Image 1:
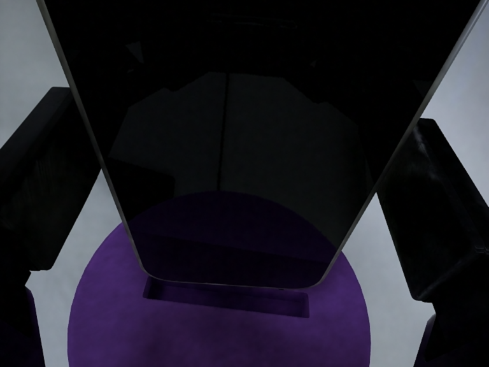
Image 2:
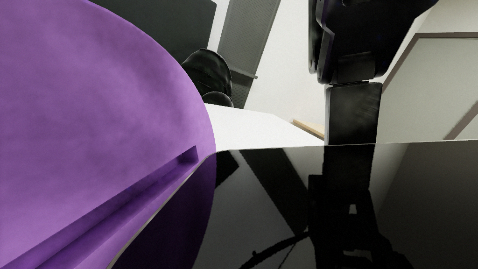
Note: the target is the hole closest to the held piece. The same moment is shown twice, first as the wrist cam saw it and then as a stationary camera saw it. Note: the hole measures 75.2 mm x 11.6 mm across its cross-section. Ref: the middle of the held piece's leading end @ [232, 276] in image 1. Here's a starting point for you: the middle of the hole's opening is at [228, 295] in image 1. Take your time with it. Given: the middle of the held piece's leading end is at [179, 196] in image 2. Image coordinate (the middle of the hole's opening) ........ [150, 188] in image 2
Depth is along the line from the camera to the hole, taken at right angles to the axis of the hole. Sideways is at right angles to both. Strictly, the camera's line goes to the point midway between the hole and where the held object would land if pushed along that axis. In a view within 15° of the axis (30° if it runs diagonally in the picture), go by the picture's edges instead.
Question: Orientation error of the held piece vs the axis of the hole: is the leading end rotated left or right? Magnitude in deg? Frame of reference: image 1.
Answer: 4° right
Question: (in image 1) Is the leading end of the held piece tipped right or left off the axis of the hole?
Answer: Right
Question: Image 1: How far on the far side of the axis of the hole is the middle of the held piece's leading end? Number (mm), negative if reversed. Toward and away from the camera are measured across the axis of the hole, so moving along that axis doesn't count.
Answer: 3.1
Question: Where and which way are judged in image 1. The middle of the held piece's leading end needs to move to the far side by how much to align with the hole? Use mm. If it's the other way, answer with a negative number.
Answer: -3.1
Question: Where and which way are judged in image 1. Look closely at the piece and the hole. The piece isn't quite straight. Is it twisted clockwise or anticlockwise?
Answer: anticlockwise
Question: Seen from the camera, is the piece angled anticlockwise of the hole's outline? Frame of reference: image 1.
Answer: Yes
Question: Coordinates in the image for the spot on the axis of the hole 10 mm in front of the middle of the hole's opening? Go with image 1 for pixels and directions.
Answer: [230, 286]
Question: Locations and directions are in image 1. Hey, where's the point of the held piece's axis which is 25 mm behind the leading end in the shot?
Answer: [235, 246]
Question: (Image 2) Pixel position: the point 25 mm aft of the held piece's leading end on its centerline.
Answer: [240, 198]
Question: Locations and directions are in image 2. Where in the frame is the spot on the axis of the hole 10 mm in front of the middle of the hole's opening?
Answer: [170, 189]
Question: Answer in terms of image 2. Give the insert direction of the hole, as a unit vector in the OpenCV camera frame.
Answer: [-0.96, 0.04, 0.29]
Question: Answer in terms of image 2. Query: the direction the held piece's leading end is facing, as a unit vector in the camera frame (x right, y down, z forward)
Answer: [-0.97, 0.06, 0.22]
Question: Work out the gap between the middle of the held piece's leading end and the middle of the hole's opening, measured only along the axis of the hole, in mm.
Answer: 13.5
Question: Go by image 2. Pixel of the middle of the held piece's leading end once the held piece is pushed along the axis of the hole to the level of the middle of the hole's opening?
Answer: [152, 194]
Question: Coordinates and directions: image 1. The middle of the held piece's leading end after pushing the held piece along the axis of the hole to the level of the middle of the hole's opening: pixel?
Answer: [229, 288]
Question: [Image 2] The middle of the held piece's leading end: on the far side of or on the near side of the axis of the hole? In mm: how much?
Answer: 2.0 mm to the far side
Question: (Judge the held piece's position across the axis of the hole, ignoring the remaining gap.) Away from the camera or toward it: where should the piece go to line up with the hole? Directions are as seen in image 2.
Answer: Toward it
